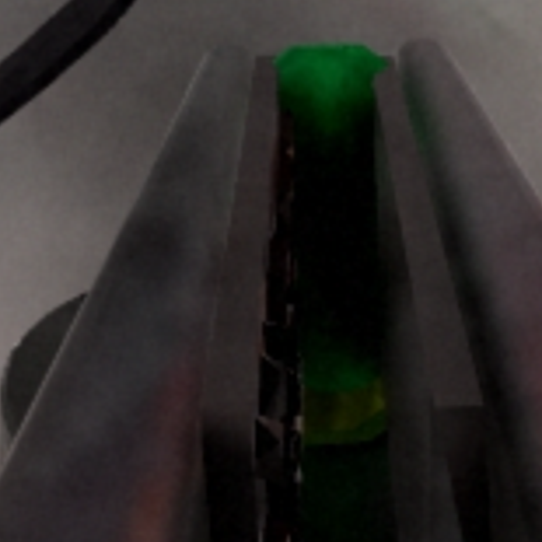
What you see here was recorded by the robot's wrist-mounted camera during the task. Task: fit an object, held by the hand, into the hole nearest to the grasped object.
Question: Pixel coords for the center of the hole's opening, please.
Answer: [294, 381]
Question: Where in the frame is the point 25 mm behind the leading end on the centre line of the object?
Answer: [328, 90]
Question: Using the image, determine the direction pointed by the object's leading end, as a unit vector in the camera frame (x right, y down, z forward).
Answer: [0.03, 0.98, 0.21]
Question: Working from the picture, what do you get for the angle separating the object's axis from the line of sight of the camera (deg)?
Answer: 69°
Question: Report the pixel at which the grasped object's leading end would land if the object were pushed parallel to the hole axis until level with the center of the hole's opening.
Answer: [332, 405]
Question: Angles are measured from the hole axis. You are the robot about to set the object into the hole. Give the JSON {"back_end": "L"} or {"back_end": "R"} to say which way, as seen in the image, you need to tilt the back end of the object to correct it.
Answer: {"back_end": "R"}
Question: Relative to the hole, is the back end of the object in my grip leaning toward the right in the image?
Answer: No
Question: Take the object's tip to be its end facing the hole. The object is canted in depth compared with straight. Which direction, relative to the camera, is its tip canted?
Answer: Toward the camera
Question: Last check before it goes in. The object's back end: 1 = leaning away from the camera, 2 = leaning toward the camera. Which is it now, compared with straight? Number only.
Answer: 1
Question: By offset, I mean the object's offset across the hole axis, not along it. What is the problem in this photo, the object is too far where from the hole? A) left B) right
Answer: B
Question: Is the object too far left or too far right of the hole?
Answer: right
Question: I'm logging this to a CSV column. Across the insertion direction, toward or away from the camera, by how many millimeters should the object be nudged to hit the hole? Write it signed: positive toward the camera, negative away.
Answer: -3.0
